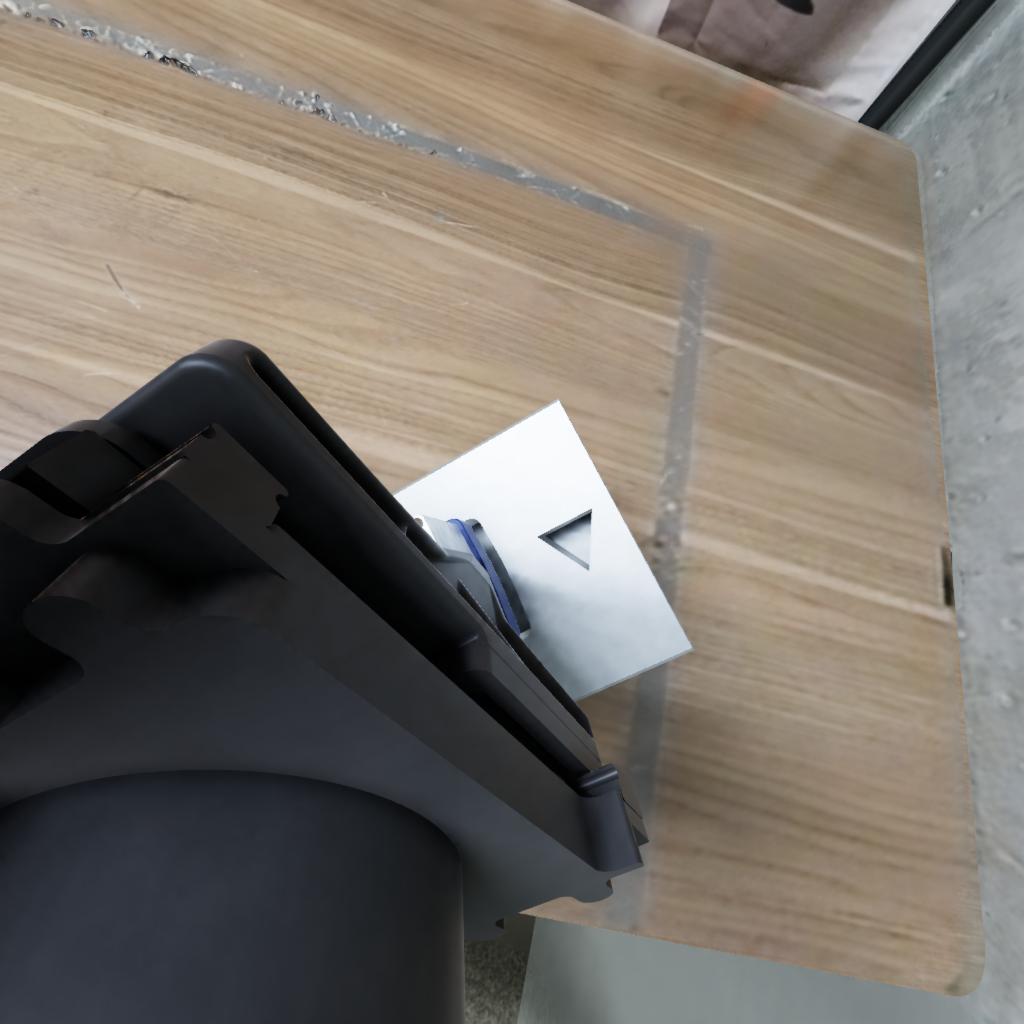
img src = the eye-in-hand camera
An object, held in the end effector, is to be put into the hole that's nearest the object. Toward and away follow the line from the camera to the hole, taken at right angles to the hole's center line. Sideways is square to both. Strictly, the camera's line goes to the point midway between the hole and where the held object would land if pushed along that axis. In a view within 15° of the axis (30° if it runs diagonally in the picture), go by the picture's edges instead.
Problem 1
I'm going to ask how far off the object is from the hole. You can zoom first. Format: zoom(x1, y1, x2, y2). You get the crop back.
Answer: zoom(340, 500, 590, 750)
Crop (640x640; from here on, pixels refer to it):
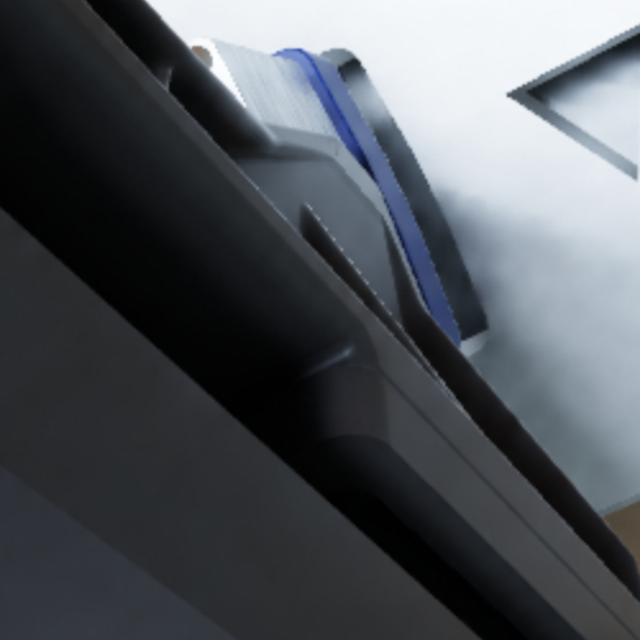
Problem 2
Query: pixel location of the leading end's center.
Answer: [330, 231]
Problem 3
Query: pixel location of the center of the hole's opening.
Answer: [351, 222]
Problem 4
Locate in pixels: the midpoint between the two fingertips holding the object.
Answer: [264, 208]
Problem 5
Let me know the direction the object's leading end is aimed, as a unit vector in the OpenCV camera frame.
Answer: [0.28, 0.14, 0.95]
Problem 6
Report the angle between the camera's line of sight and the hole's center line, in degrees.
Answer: 19
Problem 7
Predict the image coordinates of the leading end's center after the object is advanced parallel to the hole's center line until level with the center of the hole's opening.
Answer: [342, 226]
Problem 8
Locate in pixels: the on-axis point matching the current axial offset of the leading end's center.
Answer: [340, 227]
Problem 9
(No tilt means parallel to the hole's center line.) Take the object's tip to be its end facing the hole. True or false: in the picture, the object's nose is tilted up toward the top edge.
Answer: False
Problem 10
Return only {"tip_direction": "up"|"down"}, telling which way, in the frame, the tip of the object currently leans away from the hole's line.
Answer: {"tip_direction": "down"}
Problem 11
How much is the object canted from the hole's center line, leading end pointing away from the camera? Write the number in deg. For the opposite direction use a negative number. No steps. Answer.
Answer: -1
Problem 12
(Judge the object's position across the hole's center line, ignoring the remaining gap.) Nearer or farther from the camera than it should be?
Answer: farther
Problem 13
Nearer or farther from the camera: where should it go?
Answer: nearer
